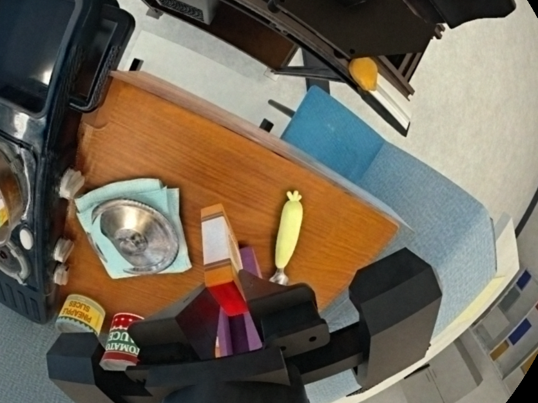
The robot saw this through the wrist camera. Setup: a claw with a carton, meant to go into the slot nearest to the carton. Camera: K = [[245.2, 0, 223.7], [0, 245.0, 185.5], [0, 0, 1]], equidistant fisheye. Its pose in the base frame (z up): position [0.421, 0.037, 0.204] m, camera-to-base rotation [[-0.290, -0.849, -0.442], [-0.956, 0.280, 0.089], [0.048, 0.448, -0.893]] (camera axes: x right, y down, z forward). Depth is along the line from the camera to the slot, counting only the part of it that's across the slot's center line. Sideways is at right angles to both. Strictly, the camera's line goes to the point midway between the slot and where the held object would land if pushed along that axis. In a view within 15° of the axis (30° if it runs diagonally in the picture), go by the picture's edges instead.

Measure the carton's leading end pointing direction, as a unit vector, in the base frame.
[-0.99, -0.02, -0.15]
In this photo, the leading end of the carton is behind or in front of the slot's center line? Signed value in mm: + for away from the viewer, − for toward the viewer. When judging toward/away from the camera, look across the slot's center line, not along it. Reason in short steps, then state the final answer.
Leading end at x=233, y=275, slot at x=233, y=320
Gap along the axis ≈ 32.2 mm
Pushed straight in, it lands at x=242, y=291
Its miss has a component of 20.0 px away from the viewer
Scale that way ≈ 0.99 px/mm
Offset = 20.0 / 0.99 = 20.2 mm
=> +20.2
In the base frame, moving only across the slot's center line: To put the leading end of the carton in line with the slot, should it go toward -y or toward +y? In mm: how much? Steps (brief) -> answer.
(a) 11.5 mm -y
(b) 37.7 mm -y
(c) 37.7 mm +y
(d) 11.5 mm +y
Move to the right ≈ -20.4 mm, along [0.07, -0.93, -0.36]
Move away from the viewer ≈ -20.2 mm, along [0.19, 0.37, -0.91]
y: -20.4 × -0.93 + -20.2 × 0.37 = 11.5 mm
=> d
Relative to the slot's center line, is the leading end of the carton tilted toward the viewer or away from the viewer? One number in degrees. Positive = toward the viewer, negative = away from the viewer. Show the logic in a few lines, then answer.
If it were straight, the carton would be seen about 32° from end-on
It's seen about 35° from end-on
Its back end leans 35 - 32 = 3° away from the viewer, so its leading end points toward the viewer
=> +3
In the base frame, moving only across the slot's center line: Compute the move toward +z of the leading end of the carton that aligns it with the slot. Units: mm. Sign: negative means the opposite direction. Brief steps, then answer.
Move to the right ≈ -20.4 mm, along [0.07, -0.93, -0.36]
Move away from the viewer ≈ -20.2 mm, along [0.19, 0.37, -0.91]
z: -20.4 × -0.36 + -20.2 × -0.91 = 25.7 mm
=> +25.7
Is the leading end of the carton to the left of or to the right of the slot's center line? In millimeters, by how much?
20.4 mm right
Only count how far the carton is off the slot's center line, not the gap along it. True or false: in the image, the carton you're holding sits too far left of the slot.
False
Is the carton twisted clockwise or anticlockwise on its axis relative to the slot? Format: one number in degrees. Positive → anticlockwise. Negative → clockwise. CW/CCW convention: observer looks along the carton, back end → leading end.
+1
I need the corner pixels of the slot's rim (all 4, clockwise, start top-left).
x=219, y=287, x=238, y=282, x=250, y=357, x=228, y=361
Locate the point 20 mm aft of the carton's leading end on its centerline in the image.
x=226, y=262
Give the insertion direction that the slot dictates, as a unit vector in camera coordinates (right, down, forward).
[0.27, 0.74, 0.61]
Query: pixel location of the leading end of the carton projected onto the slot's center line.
x=223, y=307
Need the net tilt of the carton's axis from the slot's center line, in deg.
3
